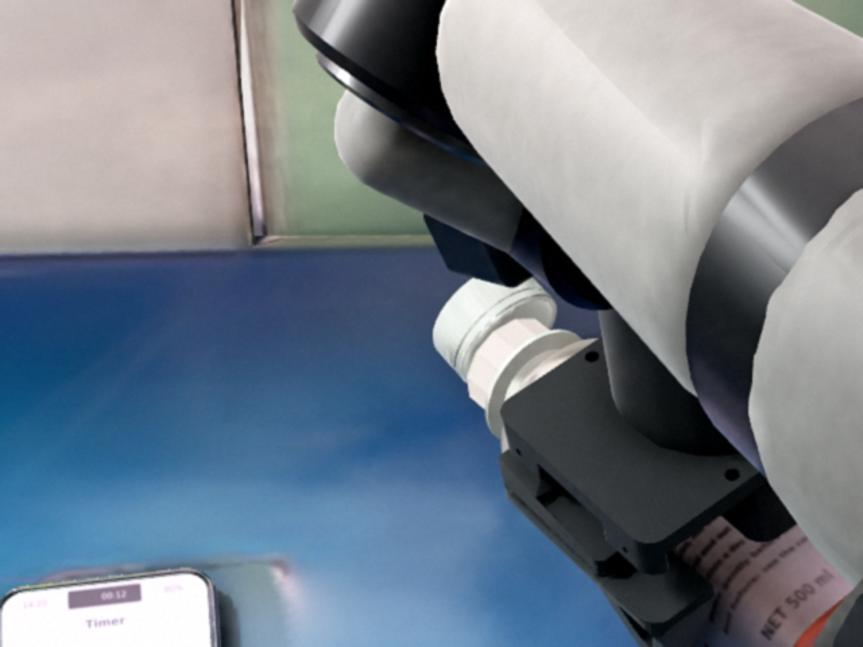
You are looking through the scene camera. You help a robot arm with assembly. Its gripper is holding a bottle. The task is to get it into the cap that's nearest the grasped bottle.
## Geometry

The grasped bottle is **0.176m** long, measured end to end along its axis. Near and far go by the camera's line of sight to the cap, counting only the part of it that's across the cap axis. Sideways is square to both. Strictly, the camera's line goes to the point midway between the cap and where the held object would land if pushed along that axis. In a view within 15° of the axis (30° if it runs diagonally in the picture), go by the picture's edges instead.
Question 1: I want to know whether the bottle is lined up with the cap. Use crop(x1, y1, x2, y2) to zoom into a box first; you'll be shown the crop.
crop(350, 137, 860, 647)
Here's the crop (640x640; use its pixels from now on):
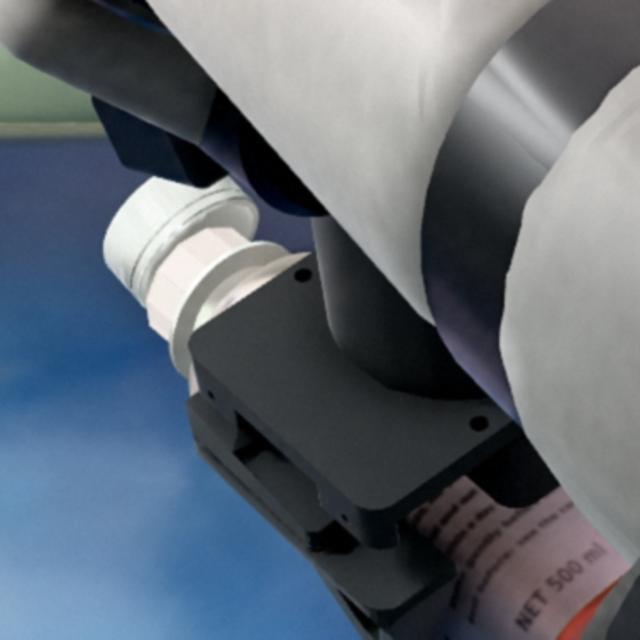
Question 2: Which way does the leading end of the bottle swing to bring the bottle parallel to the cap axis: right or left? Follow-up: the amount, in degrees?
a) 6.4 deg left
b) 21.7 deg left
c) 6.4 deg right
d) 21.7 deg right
c
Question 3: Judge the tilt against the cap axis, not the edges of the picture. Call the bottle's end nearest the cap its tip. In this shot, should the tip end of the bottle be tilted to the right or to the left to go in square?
It should be tilted to the right.
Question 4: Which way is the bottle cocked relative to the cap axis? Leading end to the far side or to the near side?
Far side
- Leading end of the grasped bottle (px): [198, 283]
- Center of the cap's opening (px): [200, 255]
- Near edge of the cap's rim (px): [179, 232]
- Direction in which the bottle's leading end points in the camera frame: [-0.58, -0.48, 0.66]
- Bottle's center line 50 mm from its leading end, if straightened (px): [323, 418]
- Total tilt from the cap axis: 14.7 deg
